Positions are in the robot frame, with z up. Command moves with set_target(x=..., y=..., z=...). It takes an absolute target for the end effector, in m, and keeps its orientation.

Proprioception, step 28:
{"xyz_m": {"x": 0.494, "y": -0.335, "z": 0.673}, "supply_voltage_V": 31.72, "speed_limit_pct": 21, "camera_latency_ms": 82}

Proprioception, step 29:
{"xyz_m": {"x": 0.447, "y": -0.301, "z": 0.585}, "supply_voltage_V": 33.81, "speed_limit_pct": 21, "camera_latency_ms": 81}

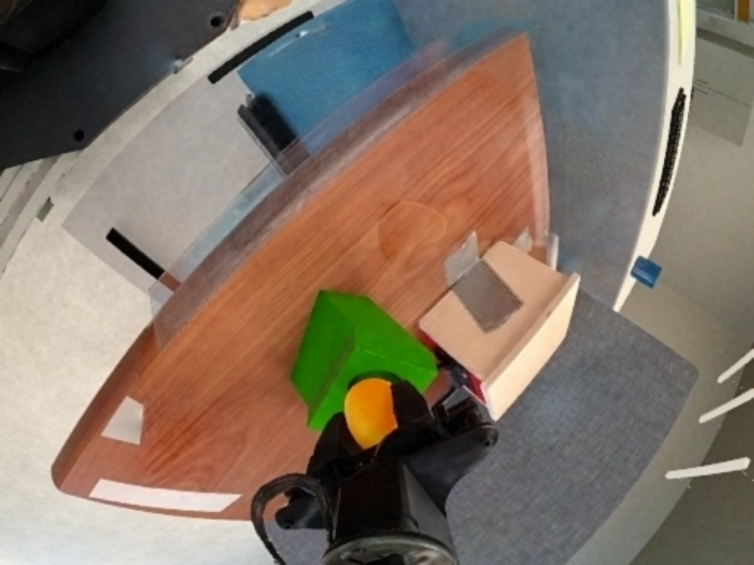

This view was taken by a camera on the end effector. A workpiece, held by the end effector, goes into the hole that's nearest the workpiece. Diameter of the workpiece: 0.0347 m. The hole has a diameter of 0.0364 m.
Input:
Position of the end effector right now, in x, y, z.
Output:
{"x": 0.447, "y": -0.301, "z": 0.585}

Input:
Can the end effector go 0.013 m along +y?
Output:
set_target(x=0.447, y=-0.288, z=0.585)
